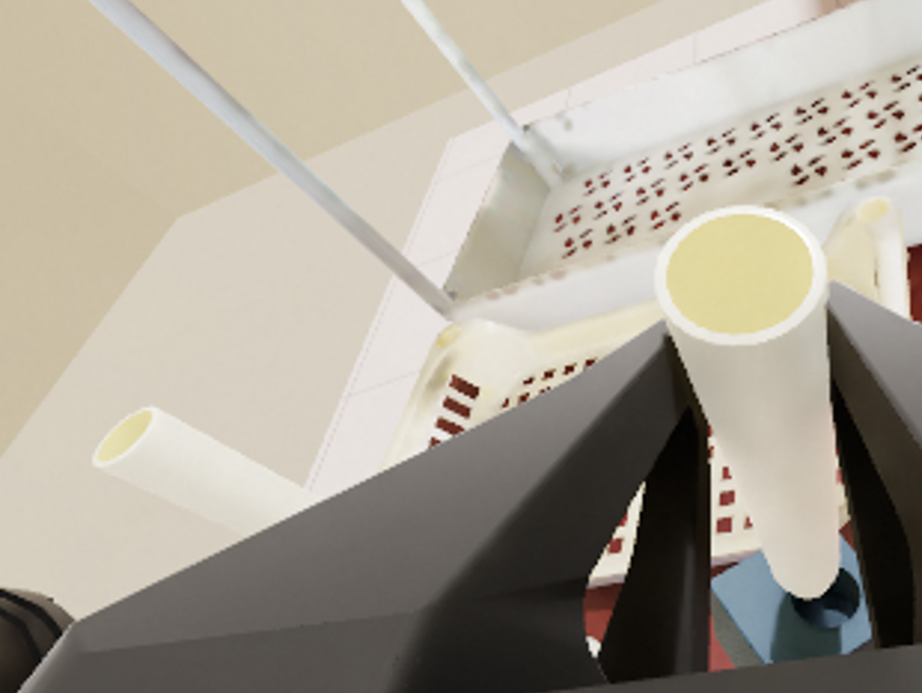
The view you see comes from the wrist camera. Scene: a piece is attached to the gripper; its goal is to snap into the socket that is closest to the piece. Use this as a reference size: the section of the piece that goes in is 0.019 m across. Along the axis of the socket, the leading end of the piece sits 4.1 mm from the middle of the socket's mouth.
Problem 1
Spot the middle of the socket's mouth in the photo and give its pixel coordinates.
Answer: (825, 594)

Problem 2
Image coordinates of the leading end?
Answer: (808, 573)

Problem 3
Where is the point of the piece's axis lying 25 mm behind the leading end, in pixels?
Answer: (803, 550)

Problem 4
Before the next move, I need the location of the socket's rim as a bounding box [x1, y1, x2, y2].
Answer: [790, 563, 861, 627]

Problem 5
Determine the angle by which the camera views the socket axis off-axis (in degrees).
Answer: 27

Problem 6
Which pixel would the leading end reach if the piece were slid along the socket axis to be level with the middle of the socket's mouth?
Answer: (808, 580)

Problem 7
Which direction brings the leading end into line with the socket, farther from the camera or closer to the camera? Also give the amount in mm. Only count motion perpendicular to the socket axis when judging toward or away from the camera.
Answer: 4 mm closer

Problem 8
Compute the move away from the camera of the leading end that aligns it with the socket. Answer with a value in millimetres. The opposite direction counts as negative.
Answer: -4

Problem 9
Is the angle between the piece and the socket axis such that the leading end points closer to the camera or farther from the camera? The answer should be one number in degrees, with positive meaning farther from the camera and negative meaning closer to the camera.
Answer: +15

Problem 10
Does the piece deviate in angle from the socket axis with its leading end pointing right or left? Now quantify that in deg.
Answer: 4° right

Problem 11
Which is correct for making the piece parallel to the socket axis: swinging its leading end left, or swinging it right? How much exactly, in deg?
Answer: 4° left

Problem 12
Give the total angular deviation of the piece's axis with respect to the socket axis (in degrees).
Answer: 15
